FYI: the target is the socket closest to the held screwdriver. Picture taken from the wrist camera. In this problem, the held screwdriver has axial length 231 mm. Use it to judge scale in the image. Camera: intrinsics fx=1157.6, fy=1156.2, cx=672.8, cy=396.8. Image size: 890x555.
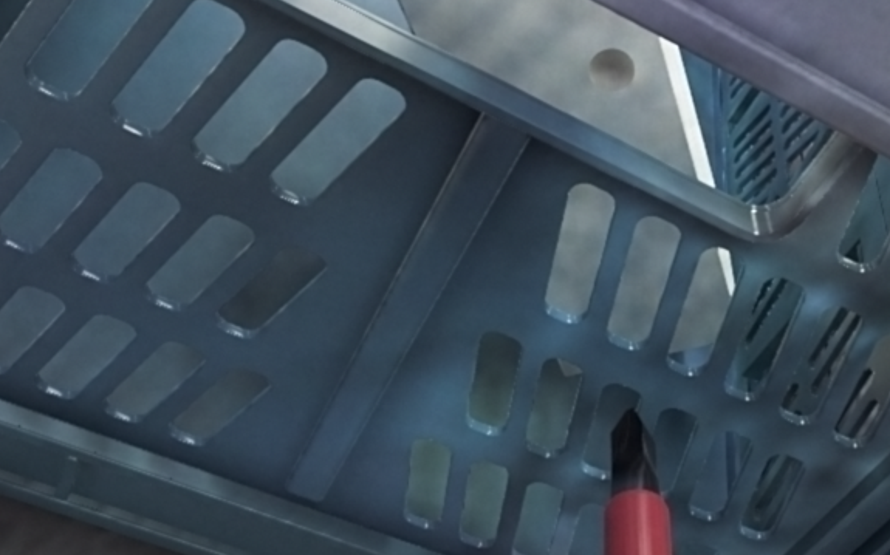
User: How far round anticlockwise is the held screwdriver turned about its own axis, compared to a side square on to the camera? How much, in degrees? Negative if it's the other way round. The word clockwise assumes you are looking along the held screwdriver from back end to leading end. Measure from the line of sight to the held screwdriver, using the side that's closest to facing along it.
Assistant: 21
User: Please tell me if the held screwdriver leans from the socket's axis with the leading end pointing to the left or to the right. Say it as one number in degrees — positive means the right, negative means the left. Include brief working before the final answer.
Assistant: Leading end at (631, 410)
10 mm back along its center line: (634, 473)
If it were straight, that would be at (635, 472)
The difference has a component of 1.2 px to the left
At about 8.57 px/mm, that's 1.2 / 8.57 = 0.1 mm
Its back end leans asin(0.1 / 10) = 1° that way, so its leading end points to the right
Answer: 1
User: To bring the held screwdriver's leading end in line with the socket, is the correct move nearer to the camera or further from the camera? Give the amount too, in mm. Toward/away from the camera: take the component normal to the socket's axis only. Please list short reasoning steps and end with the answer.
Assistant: Leading end at (631, 410), socket at (611, 70)
Gap along the axis ≈ 84.4 mm
Pushed straight in, it lands at (610, 59)
Its miss has a component of 11.4 px nearer to the camera
Scale that way ≈ 5.18 px/mm
Offset = 11.4 / 5.18 = 2.2 mm
Answer: 2.2 mm further
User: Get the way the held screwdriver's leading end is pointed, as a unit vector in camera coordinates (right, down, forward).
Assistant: [-0.06, -0.72, 0.69]
